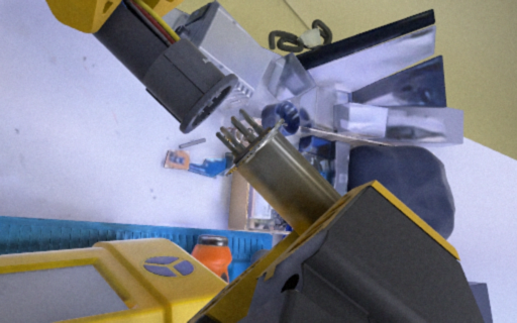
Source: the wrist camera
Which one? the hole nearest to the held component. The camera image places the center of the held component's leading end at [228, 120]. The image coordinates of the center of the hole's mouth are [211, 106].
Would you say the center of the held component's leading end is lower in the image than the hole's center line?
no
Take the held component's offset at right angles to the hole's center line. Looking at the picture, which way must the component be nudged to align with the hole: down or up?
Down
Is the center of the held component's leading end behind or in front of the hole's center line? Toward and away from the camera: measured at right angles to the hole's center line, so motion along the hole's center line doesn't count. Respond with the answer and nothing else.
in front
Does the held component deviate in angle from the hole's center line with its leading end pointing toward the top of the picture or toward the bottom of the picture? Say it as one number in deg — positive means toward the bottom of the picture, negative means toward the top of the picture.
-2
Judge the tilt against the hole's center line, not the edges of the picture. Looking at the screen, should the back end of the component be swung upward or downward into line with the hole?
upward
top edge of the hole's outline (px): [230, 86]
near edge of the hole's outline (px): [208, 103]
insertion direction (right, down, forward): [-0.72, -0.70, -0.01]
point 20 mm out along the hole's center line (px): [248, 142]
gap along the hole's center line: 9.8 mm
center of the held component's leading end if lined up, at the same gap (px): [229, 124]
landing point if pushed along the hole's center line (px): [209, 101]
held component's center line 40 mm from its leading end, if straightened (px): [308, 198]
